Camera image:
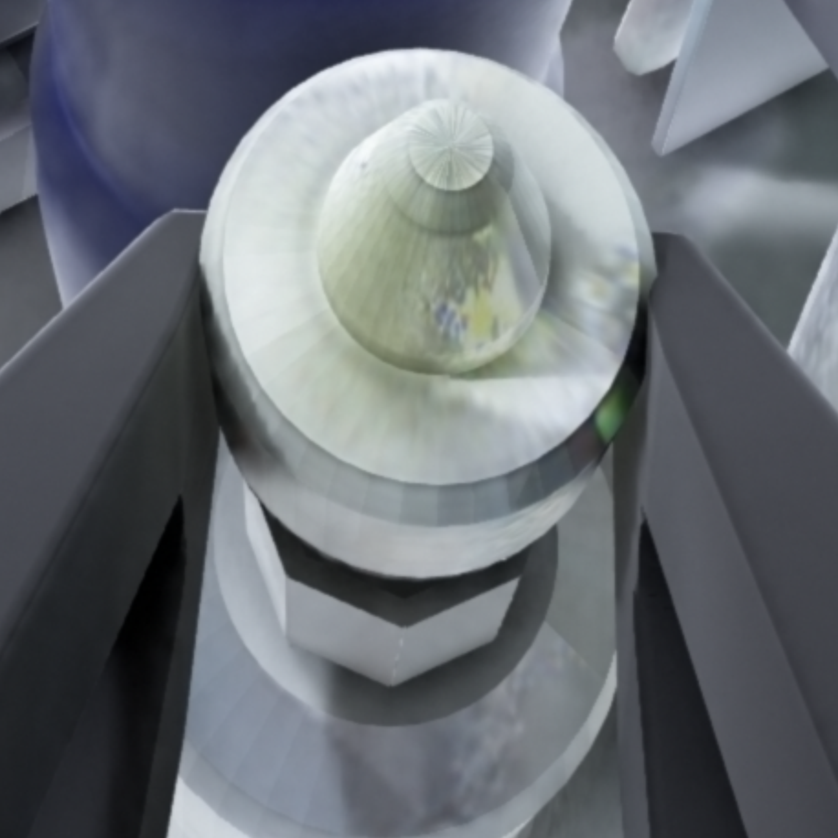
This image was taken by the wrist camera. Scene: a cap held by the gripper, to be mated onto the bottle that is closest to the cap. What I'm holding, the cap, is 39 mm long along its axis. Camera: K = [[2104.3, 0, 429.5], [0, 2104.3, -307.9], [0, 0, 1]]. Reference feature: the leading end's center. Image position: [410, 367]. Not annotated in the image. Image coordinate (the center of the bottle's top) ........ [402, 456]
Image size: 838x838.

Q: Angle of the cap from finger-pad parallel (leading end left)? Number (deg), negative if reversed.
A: 1
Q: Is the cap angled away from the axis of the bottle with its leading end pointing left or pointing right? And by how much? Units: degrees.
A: right, 1°
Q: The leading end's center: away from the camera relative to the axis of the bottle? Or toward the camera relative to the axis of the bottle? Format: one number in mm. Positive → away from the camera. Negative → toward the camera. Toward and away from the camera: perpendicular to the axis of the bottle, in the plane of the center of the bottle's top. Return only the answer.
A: 3.7
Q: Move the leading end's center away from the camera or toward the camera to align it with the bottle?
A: toward
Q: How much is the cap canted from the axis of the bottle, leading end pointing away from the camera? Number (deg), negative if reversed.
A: 4
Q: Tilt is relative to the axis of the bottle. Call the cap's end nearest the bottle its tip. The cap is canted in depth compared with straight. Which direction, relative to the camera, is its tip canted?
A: Away from the camera
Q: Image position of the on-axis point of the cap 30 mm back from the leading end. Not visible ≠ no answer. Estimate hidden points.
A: [426, 203]
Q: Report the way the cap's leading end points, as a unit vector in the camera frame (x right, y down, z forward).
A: [-0.03, 0.51, 0.86]
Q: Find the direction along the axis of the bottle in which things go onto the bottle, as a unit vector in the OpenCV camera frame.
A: [-0.06, 0.56, 0.82]
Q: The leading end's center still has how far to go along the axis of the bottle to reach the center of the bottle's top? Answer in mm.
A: Can't tell exactly when looking along the axis: probably 2 to 15 mm. A side view would help.
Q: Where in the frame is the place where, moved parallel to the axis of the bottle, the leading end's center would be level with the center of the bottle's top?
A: [406, 390]
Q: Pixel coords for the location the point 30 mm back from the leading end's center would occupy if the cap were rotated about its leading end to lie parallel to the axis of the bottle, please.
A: [443, 165]
